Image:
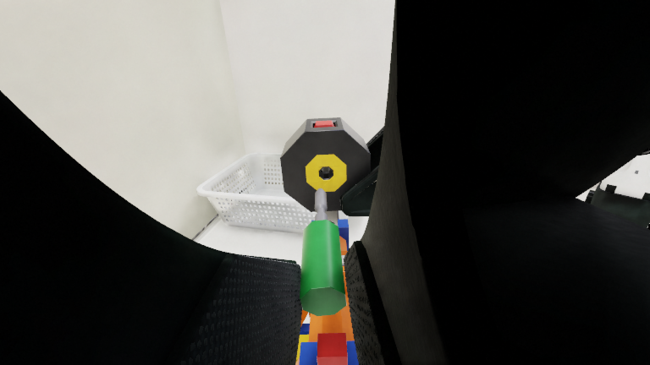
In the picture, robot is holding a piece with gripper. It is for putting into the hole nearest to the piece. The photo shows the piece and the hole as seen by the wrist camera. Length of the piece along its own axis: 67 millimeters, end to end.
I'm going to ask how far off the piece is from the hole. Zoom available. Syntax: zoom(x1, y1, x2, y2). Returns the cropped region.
zoom(280, 140, 380, 240)
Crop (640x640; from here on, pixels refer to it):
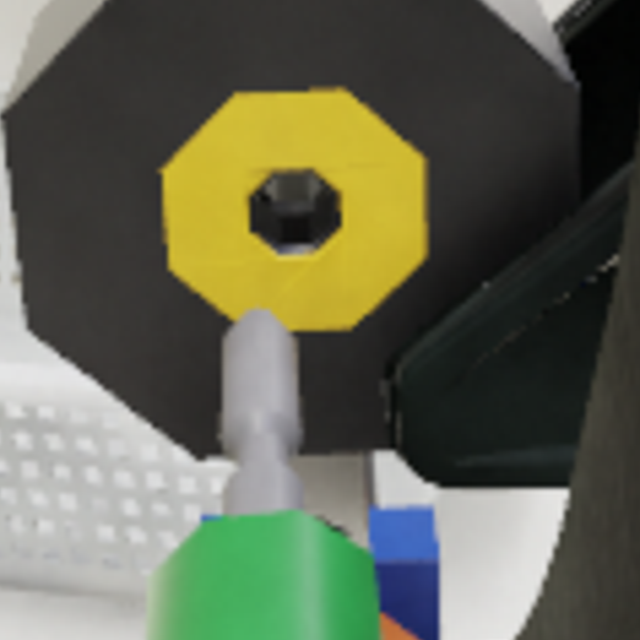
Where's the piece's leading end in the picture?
[258, 321]
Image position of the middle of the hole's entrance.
[295, 214]
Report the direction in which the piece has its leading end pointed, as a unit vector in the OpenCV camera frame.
[-0.03, -0.53, 0.85]
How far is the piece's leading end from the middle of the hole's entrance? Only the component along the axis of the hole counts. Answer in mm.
7.7 mm
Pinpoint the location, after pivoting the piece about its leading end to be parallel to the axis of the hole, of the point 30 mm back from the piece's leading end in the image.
[261, 522]
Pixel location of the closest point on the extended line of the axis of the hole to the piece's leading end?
[297, 252]
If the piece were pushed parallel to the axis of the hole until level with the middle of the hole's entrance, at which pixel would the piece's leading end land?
[257, 280]
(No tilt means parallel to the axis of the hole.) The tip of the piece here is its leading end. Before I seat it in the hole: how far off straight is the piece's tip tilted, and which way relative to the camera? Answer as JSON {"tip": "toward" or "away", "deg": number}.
{"tip": "toward", "deg": 7}
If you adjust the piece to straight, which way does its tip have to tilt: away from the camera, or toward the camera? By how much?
Away from the camera, 7 degrees
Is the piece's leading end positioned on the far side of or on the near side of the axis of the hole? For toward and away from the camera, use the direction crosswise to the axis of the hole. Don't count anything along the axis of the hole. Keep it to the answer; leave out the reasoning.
far side
